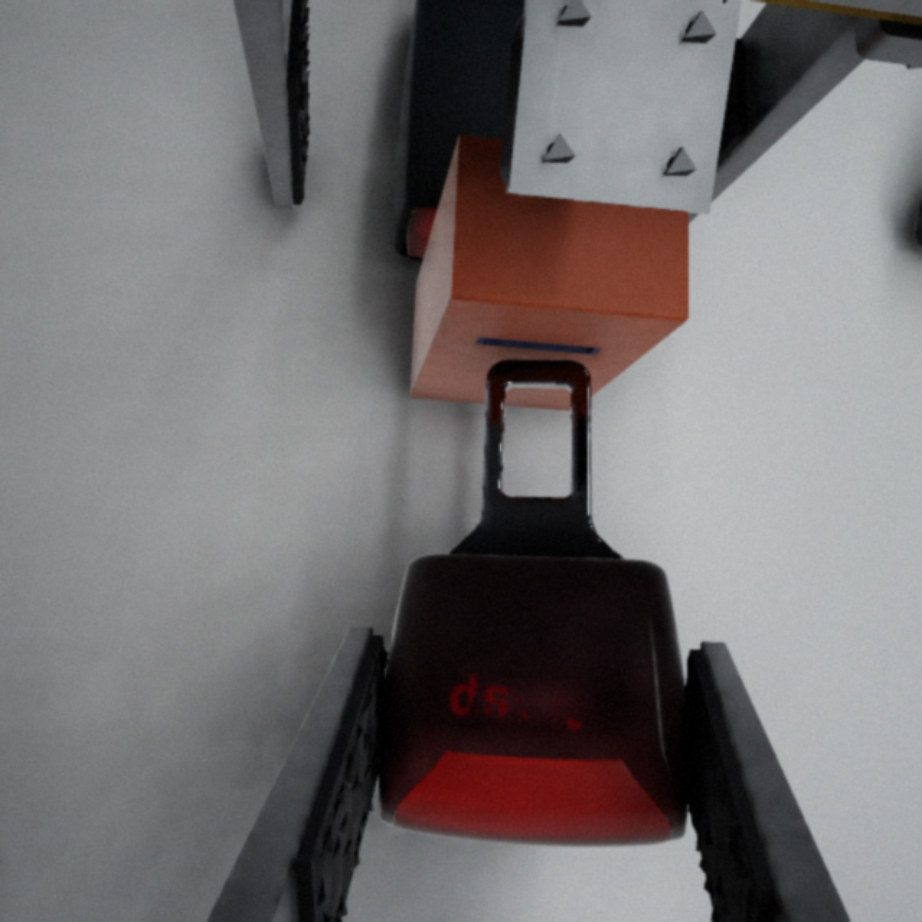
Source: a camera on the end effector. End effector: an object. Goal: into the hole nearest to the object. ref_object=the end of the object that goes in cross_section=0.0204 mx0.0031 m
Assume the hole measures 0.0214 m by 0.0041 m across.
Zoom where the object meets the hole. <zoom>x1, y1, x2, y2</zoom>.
<zoom>270, 150, 790, 670</zoom>
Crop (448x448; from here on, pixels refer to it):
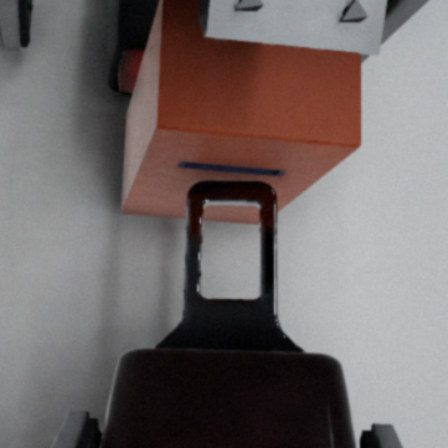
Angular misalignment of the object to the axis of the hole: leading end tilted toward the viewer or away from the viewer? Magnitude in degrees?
Away, 9 degrees
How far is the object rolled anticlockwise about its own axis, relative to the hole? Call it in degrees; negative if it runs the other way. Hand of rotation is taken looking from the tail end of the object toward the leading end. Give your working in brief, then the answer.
Across its leading end, its midline runs from [192, 182] to [272, 183]
Matched to the hole, that would run from [193, 178] to [270, 187]
So it's rolled about 13° anticlockwise
So: 13
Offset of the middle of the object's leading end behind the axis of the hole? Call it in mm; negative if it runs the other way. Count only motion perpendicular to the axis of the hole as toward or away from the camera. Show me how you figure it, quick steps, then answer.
Leading end at [232, 182], hole at [231, 169]
Gap along the axis ≈ 1.7 mm
Pushed straight in, it lands at [232, 175]
Its miss has a component of 6.3 px away from the viewer
Scale that way ≈ 1.32 px/mm
Offset = 6.3 / 1.32 = 4.8 mm
So: 4.8
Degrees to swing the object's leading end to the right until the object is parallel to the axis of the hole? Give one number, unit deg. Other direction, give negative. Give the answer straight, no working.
1
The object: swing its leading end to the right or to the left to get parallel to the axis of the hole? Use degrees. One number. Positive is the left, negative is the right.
-1
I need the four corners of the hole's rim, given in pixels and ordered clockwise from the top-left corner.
[186, 162], [281, 170], [275, 175], [183, 167]
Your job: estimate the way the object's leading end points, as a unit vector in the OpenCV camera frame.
[0.05, -0.94, 0.33]
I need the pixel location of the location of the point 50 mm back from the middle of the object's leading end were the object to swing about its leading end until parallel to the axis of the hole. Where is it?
[225, 403]
